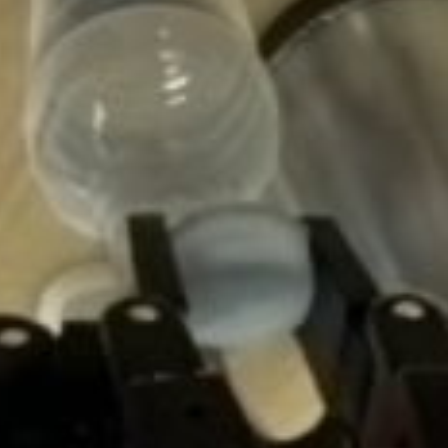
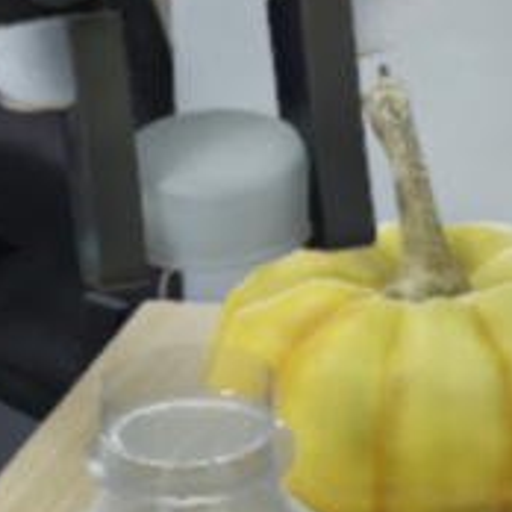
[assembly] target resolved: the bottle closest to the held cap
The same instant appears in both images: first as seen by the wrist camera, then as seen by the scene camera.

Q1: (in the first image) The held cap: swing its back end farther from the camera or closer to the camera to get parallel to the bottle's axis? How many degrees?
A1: Closer, 8°

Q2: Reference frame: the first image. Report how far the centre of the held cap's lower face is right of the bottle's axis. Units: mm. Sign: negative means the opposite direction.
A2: +12.6

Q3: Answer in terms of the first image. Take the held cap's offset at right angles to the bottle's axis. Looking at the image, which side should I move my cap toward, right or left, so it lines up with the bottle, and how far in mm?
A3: Left, 12.6 mm

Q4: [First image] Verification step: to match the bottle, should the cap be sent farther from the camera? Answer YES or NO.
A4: YES
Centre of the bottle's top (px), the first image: [168, 243]
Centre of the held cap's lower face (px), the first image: [234, 254]
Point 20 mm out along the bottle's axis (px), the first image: [176, 310]
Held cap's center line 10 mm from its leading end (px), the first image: [240, 298]
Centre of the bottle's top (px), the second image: [187, 425]
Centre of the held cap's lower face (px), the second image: [214, 223]
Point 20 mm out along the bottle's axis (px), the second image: [181, 296]
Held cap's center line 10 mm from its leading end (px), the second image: [213, 161]
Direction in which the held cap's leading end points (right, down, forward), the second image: [0.11, 0.78, 0.61]
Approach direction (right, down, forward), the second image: [0.11, 0.87, 0.49]
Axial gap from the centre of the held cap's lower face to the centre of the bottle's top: 23.2 mm
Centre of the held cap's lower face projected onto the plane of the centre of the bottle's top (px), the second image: [220, 366]
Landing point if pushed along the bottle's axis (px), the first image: [217, 176]
